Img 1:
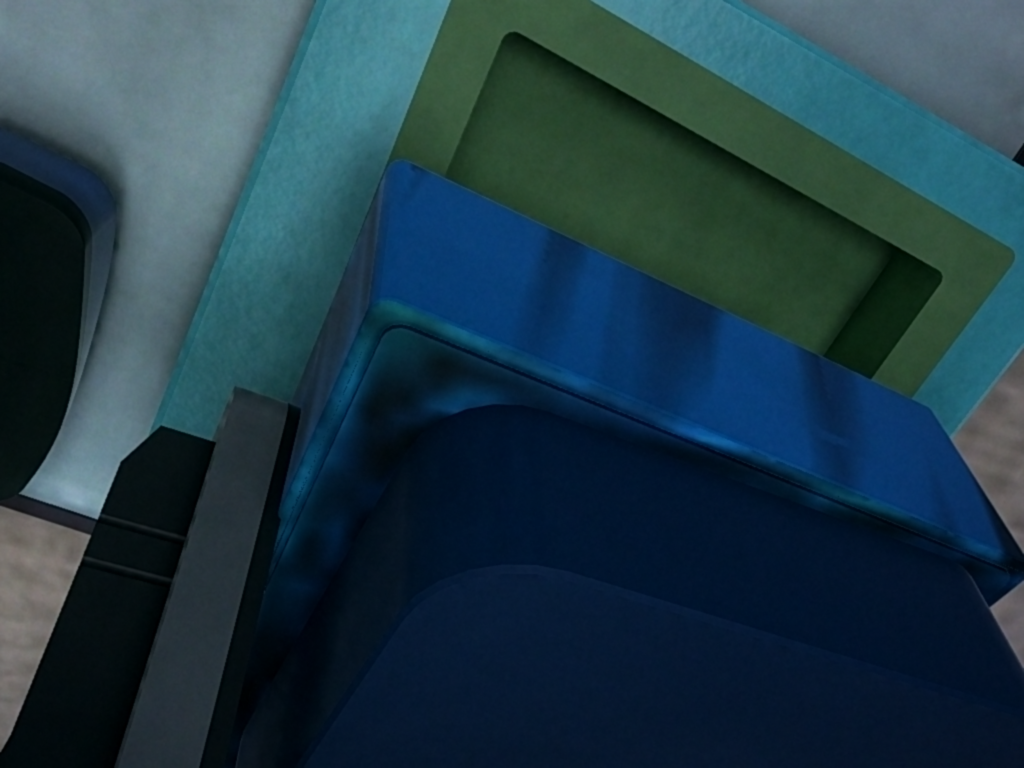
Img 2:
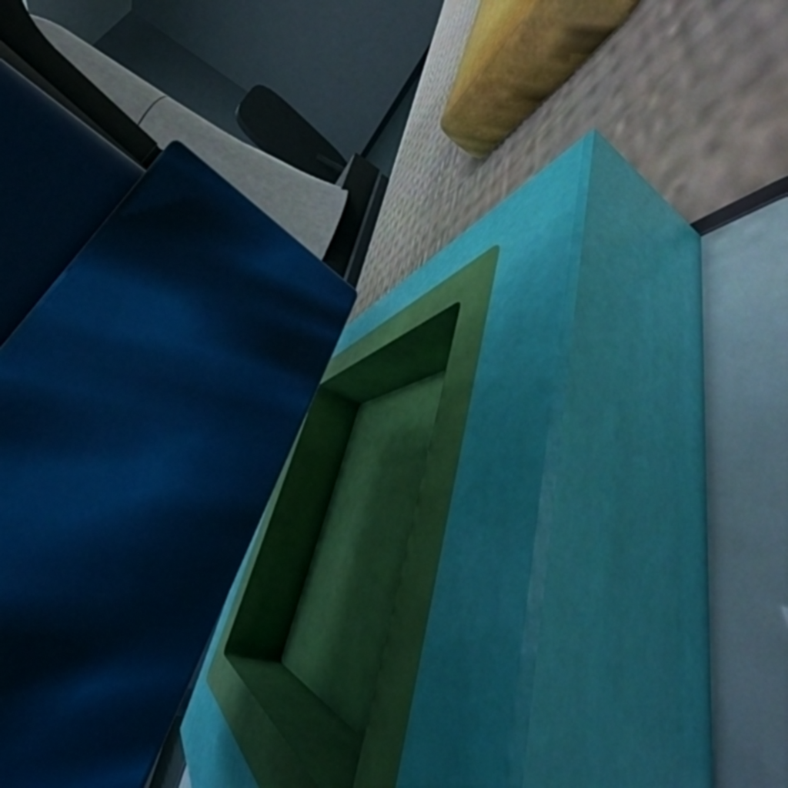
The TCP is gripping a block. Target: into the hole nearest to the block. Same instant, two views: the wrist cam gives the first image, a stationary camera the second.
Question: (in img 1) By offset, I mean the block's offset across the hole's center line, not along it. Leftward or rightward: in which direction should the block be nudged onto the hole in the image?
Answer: Rightward
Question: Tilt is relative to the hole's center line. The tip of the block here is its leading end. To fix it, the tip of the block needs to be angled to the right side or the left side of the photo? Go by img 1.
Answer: It needs to be angled to the left side.
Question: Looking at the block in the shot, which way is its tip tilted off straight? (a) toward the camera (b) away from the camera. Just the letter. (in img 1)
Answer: a
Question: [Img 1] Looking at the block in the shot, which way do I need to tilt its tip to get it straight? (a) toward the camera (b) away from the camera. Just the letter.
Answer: b
